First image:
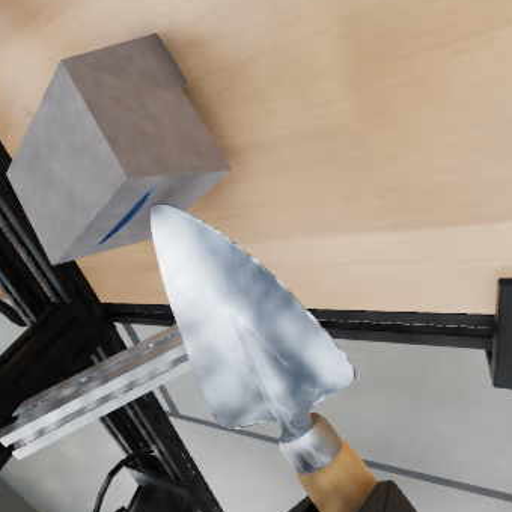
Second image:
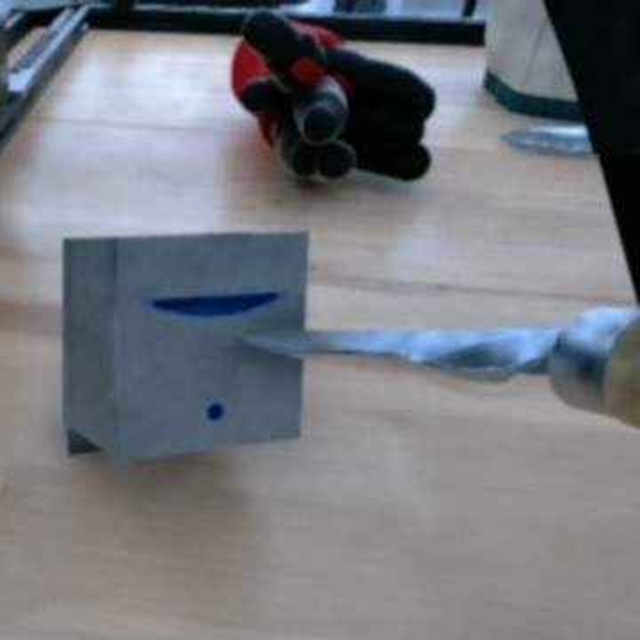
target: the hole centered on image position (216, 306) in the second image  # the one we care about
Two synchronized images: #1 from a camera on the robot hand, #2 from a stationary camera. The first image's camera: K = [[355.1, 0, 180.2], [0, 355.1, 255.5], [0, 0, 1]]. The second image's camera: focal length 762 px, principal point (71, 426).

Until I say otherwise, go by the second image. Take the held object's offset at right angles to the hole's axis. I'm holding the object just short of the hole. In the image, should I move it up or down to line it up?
up

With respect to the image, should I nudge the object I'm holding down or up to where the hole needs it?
up

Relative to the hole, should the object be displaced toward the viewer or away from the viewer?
Toward the viewer

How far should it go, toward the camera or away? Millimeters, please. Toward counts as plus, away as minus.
+9.0 mm

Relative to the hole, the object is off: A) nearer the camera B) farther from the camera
B

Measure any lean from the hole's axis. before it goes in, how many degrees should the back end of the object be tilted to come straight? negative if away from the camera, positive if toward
+7°
